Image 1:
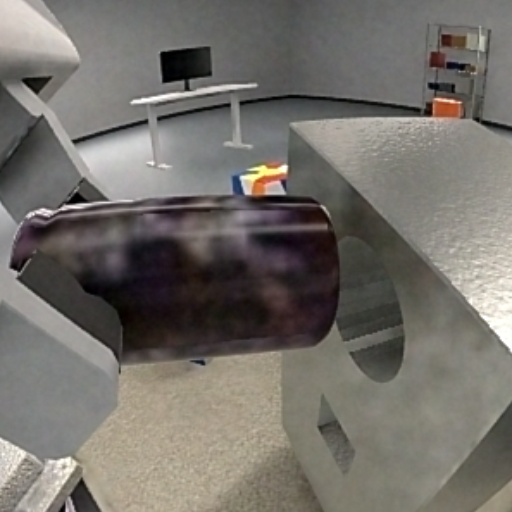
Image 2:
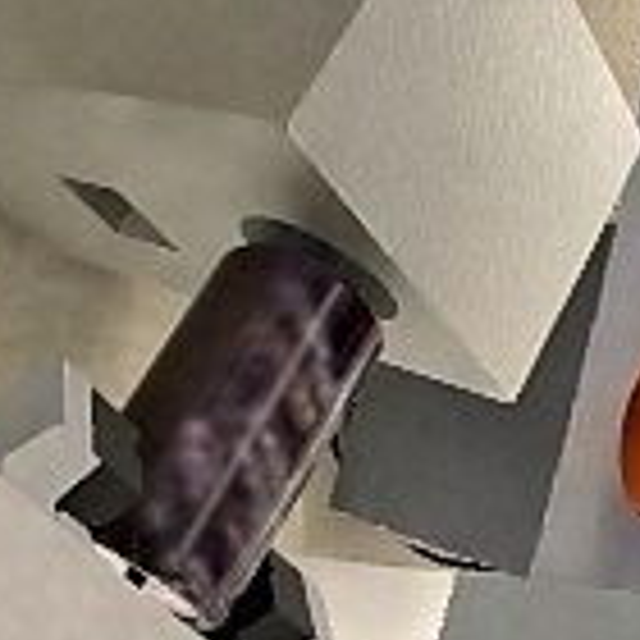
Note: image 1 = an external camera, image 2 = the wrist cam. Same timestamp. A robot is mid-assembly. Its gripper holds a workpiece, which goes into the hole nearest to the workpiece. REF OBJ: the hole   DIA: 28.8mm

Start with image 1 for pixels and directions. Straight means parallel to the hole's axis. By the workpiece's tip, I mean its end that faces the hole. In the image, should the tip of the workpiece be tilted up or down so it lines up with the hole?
up
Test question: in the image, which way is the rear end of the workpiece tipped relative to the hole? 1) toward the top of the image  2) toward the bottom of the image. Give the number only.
1
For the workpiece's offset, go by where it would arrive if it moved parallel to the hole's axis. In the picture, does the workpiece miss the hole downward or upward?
It misses upward in the picture.
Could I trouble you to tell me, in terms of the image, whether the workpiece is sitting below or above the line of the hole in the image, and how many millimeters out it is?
Above, 9 mm
